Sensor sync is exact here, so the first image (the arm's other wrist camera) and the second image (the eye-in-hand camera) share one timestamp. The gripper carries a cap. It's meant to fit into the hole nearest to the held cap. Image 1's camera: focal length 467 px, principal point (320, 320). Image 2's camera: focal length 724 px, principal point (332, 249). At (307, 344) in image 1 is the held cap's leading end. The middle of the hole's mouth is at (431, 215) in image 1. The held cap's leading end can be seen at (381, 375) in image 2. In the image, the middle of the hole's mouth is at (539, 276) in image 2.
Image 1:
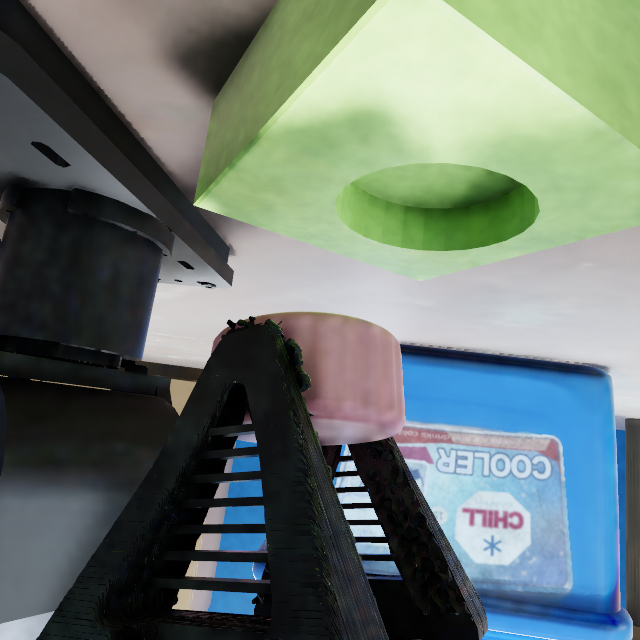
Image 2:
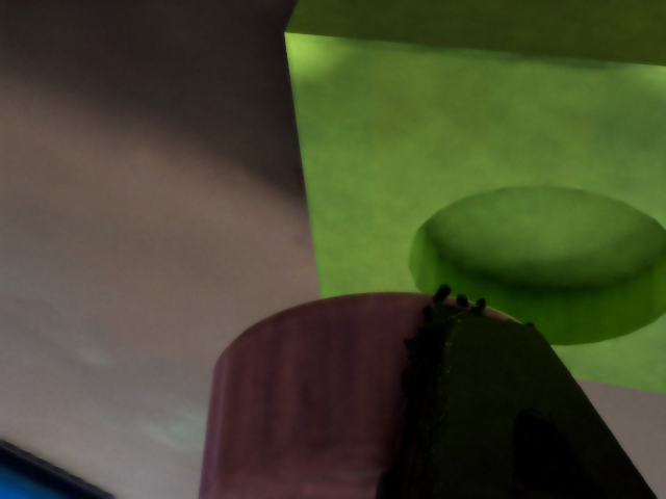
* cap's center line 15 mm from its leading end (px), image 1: (306, 395)
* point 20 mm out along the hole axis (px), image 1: (426, 283)
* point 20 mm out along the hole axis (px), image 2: (533, 360)
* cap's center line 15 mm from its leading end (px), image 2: (385, 467)
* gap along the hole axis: 39.1 mm
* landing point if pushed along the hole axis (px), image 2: (418, 195)
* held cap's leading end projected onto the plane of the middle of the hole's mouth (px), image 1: (323, 219)

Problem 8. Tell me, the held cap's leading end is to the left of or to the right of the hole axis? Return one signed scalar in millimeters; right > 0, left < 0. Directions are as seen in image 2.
-25.5

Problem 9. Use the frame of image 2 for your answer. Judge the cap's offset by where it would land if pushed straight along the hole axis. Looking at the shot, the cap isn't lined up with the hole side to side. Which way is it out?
Left

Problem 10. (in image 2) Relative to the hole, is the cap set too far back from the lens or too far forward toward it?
Too far forward toward the lens, 20.7 mm.

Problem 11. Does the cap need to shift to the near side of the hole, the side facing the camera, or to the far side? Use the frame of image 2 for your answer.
far

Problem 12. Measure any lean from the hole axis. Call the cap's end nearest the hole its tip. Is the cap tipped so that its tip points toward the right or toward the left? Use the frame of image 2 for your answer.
Its tip points toward the left.

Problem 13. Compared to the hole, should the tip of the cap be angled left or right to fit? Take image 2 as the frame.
Right.

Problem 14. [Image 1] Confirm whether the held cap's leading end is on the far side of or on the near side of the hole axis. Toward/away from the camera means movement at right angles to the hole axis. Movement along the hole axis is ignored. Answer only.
far side

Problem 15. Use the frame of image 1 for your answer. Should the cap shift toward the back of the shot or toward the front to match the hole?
Toward the front
